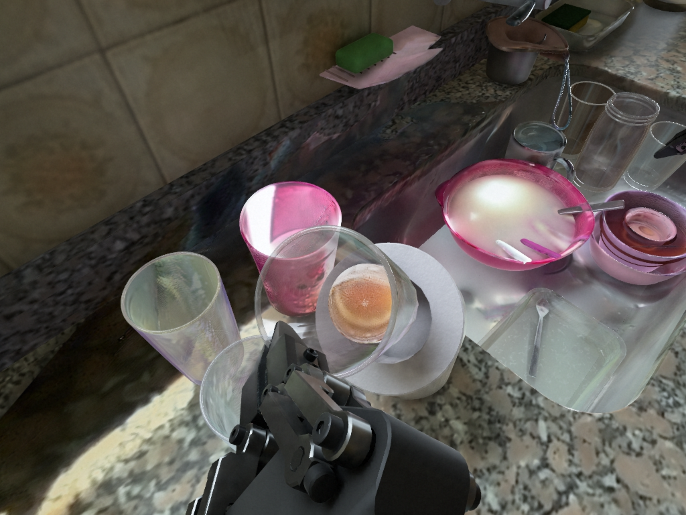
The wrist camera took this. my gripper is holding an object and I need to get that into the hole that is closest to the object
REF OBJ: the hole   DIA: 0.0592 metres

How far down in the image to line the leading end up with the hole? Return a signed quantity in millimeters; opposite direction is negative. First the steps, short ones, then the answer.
Leading end at [378, 303], hole at [385, 317]
Gap along the axis ≈ 12.7 mm
Pushed straight in, it lands at [383, 304]
Its miss has a component of 13.3 px up in the image
Scale that way ≈ 1.55 px/mm
Offset = 13.3 / 1.55 = 8.6 mm
So: 8.6
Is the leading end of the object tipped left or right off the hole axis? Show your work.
Leading end at [378, 303]
50 mm back along its center line: [353, 302]
If it were straight, that would be at [357, 301]
The difference has a component of 3.9 px left
At about 1.87 px/mm, that's 3.9 / 1.87 = 2.1 mm
Its tail end leans asin(2.1 / 50) = 2° that way, so its leading end points right
So: right
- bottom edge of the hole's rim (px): [386, 364]
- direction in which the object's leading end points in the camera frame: [0.34, 0.11, 0.93]
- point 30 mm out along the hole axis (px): [375, 317]
